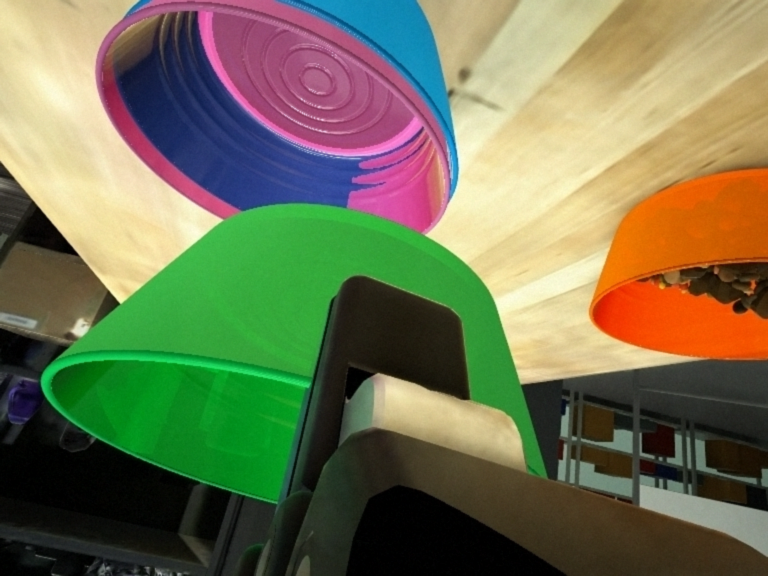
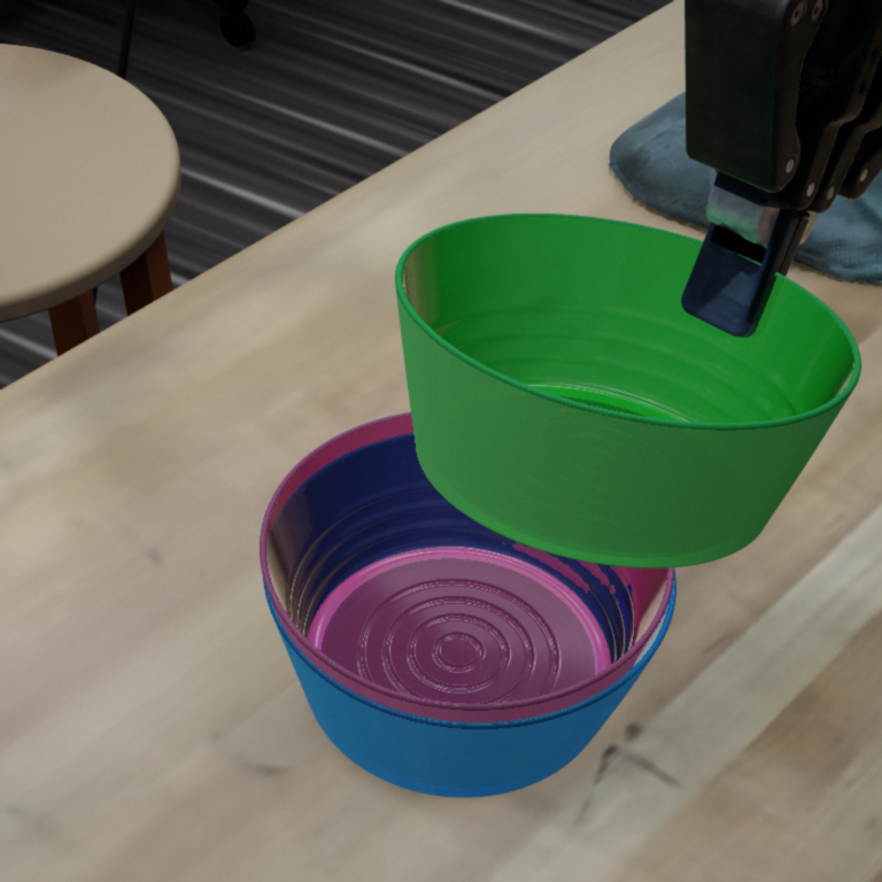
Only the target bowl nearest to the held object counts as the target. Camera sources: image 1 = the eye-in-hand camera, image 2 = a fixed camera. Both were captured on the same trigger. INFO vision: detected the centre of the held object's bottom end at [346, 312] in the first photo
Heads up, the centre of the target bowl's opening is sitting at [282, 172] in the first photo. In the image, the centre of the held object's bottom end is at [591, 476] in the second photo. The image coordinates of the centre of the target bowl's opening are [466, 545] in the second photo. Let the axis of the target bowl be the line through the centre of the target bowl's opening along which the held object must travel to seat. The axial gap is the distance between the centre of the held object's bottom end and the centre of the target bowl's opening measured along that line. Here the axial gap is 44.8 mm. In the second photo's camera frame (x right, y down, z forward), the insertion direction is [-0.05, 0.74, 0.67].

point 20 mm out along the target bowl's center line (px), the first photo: [265, 220]
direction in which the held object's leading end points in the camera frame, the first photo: [0.17, -0.79, 0.59]
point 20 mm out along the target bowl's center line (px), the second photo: [470, 495]
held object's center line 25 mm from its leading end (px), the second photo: [610, 393]
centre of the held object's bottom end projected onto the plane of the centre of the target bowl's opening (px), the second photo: [573, 592]
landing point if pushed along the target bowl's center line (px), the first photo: [376, 196]
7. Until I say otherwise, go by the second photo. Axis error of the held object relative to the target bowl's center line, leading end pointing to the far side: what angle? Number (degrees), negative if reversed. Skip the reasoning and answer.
-14
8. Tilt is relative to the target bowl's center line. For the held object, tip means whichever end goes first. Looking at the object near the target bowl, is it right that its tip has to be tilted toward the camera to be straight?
No
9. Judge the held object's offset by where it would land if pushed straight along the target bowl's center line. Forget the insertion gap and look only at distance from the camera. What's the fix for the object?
Move it away from the camera.
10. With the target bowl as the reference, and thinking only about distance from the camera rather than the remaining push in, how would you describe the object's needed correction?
Further from the camera
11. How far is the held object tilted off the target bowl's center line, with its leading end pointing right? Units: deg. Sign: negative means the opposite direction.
-5
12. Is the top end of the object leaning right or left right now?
Right
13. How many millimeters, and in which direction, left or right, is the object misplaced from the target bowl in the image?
31.8 mm, right
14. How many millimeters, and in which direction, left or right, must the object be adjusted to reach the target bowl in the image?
31.8 mm, left
